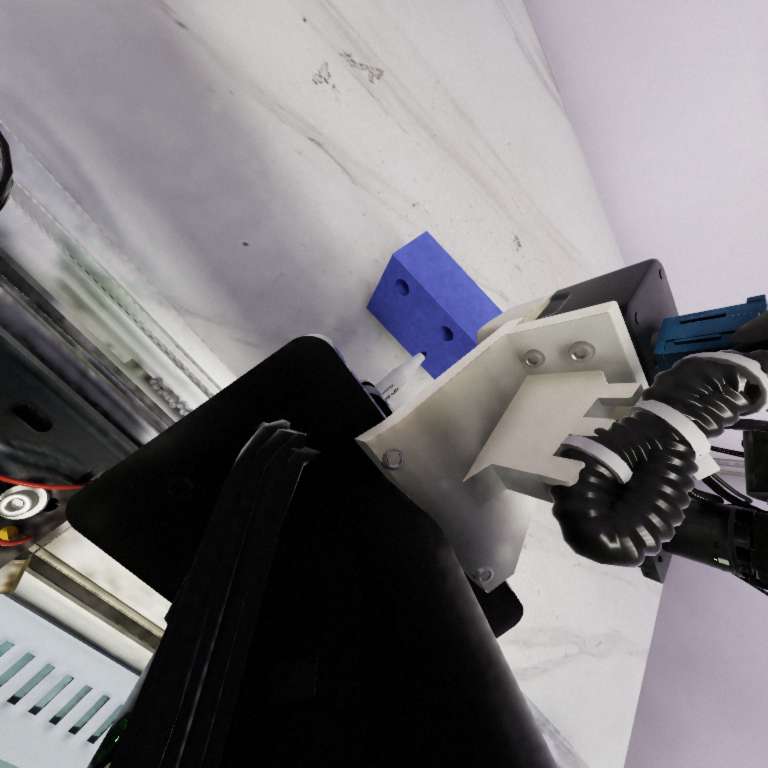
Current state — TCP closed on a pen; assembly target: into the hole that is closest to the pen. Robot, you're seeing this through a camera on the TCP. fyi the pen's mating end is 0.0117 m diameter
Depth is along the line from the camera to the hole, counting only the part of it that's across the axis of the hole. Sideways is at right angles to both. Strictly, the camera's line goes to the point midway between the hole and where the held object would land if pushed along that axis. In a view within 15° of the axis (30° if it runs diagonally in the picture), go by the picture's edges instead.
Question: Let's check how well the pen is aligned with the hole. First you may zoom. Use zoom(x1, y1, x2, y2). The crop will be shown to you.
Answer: zoom(380, 310, 480, 410)
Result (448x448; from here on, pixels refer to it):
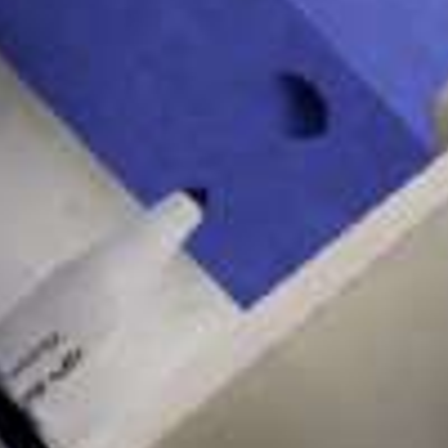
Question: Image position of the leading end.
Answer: (208, 187)
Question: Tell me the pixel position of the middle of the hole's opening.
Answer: (292, 105)
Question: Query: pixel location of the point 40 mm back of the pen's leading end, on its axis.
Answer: (25, 351)
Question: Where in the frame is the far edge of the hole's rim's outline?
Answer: (273, 124)
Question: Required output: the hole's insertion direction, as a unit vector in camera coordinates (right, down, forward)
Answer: [0.65, -0.63, 0.43]
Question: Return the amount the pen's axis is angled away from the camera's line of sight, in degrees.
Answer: 60.1°
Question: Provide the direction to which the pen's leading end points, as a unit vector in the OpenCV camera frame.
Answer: [0.71, -0.63, 0.32]
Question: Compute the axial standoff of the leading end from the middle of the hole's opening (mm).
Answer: 21 mm
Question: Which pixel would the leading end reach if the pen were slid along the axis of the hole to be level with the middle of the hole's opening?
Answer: (284, 110)
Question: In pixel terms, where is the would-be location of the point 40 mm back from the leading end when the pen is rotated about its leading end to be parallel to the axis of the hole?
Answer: (43, 353)
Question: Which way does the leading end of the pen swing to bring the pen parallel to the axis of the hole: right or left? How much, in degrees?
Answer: left, 3.0°
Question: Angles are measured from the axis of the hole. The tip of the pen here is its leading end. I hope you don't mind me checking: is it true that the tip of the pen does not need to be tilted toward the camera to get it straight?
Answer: Yes
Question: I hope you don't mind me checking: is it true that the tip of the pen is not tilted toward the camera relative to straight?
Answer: No
